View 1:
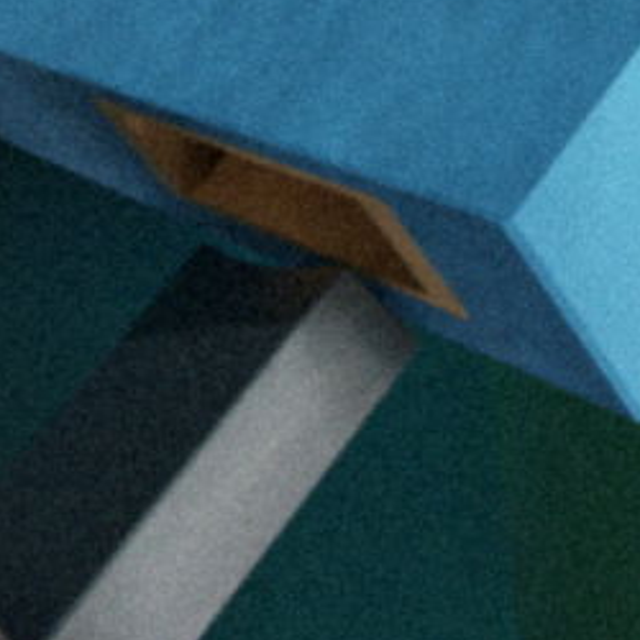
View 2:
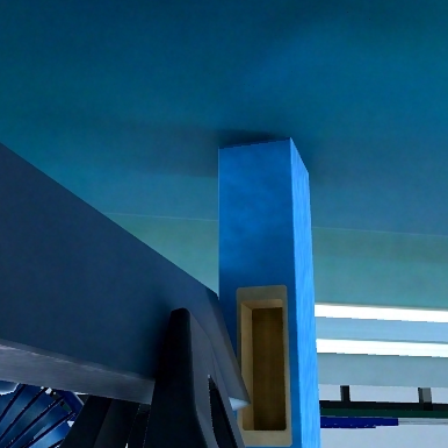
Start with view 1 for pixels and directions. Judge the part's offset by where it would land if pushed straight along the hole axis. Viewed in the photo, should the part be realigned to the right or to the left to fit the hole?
Left
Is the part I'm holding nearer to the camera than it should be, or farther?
It's farther than it should be.
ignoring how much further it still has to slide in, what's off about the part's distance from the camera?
it's too far
